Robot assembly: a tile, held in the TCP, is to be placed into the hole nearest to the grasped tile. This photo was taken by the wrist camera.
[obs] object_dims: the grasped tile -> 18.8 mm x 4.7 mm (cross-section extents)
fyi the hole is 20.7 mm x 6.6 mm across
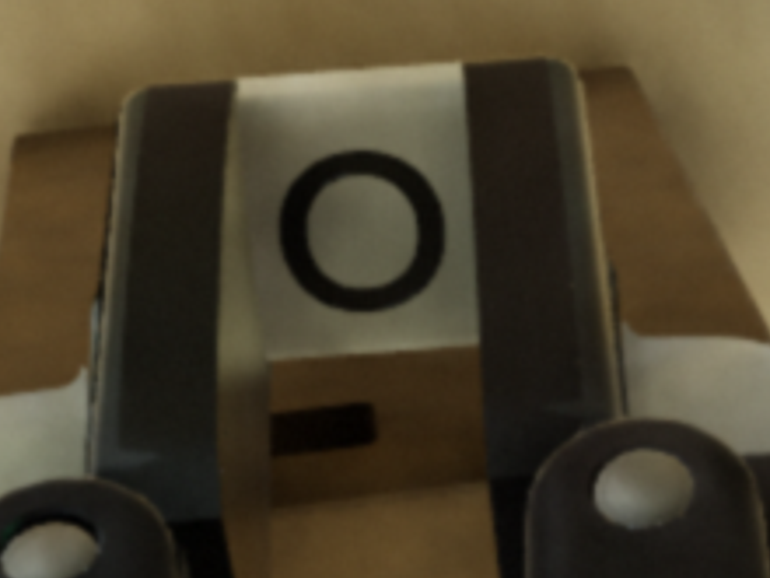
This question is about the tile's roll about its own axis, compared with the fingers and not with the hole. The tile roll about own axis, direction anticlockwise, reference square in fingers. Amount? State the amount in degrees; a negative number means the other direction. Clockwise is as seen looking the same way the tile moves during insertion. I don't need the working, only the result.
-1
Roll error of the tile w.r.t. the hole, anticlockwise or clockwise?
clockwise
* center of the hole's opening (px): (227, 440)
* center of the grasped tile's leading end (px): (373, 342)
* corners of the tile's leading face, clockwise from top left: (237, 338), (511, 317), (513, 347), (232, 368)
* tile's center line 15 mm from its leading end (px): (352, 134)
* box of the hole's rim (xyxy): [74, 400, 381, 483]
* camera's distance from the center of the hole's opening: 17.9 cm
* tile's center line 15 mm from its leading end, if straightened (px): (352, 135)
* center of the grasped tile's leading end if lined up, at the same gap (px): (215, 348)
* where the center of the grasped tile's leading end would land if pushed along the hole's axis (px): (383, 435)
